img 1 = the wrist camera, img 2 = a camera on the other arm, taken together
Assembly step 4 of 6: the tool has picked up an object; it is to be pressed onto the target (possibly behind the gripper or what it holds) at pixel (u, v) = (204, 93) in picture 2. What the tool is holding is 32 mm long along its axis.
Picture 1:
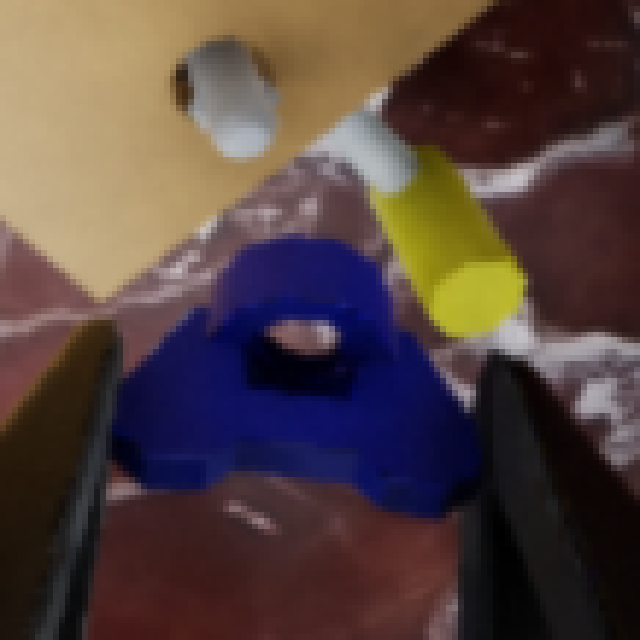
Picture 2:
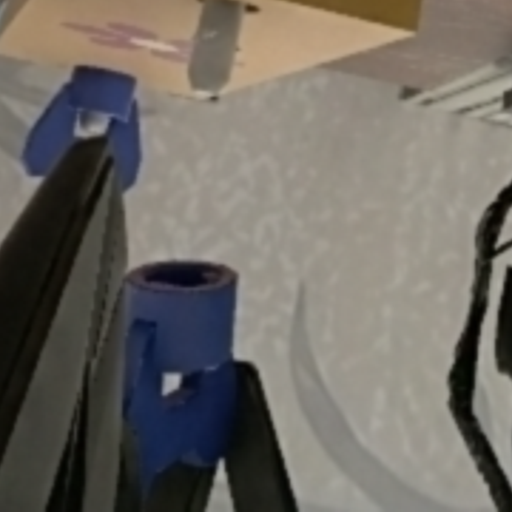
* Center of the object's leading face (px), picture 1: (301, 305)
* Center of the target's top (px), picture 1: (250, 141)
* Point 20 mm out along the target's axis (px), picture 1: (286, 228)
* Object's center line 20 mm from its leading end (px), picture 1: (297, 416)
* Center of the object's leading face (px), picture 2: (182, 273)
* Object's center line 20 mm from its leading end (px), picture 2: (170, 406)
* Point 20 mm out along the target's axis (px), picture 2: (178, 208)
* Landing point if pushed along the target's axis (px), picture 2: (221, 95)
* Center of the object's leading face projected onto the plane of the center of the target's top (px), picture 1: (246, 168)
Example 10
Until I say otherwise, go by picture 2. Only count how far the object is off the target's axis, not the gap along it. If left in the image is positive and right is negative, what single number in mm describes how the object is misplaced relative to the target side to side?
-3.6 mm
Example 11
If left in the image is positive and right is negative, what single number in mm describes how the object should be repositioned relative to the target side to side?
+3.6 mm
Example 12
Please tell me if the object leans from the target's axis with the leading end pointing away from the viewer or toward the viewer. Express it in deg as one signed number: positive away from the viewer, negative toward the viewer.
-13.0
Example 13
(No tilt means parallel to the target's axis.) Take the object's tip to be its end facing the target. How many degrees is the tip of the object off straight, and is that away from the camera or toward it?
13.0°, toward the camera
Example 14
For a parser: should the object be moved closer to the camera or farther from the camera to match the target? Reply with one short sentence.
It should be moved farther from the camera.
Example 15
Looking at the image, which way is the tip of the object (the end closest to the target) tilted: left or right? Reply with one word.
left
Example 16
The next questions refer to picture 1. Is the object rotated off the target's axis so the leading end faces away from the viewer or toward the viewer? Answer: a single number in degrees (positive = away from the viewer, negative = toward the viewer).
6.6
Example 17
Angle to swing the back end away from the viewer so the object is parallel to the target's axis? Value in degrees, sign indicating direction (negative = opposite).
6.6
